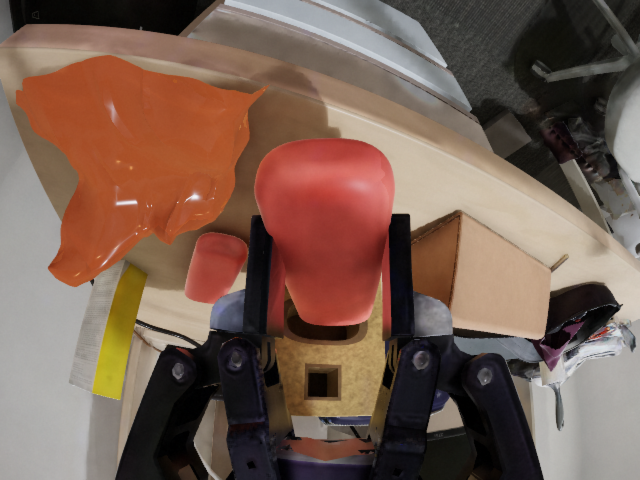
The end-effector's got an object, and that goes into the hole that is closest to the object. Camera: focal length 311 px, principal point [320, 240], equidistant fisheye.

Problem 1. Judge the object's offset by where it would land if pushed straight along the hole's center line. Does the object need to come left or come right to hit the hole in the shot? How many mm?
Left, 4.7 mm
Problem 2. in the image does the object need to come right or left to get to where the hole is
left
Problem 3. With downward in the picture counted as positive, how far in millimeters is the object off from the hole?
-6.5 mm
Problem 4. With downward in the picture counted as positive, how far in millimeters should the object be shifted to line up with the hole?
+6.5 mm
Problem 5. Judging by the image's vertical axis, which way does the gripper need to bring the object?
Down
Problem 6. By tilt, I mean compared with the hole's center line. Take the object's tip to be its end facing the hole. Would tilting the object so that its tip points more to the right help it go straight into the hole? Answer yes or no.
no
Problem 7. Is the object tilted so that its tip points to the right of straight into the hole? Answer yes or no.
yes
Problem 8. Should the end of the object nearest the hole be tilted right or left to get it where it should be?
left
